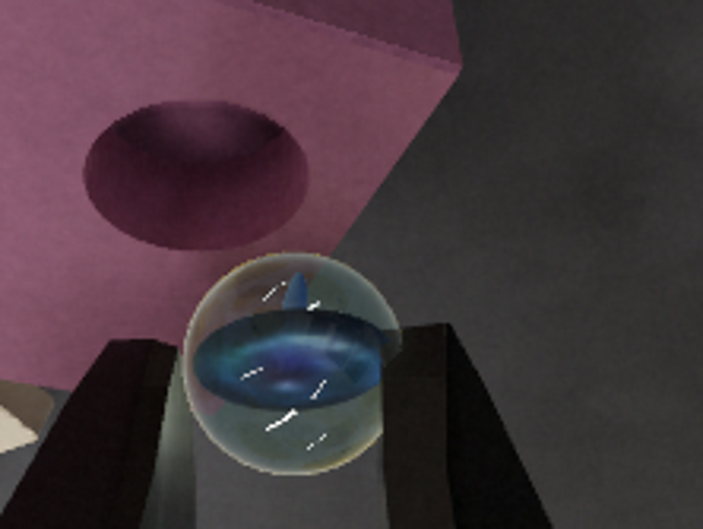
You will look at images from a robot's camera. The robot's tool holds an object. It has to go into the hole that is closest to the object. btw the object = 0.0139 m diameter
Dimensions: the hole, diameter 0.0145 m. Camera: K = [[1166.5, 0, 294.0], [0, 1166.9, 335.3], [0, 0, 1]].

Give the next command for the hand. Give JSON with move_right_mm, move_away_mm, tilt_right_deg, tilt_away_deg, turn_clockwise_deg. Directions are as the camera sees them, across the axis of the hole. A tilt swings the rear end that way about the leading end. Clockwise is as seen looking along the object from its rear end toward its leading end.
{"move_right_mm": -5.7, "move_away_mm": -4.2, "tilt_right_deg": -1, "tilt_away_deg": -2, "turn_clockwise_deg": 0}

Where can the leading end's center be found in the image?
(288,272)

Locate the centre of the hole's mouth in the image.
(197,181)

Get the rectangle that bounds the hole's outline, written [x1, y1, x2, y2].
[83, 99, 309, 251]

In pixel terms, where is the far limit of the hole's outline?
(202,251)

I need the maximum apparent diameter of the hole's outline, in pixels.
226 px

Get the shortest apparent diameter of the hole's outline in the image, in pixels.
151 px

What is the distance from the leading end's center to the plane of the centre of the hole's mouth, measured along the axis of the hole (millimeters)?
4.4 mm

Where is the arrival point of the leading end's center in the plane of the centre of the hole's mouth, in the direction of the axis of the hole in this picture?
(285,221)
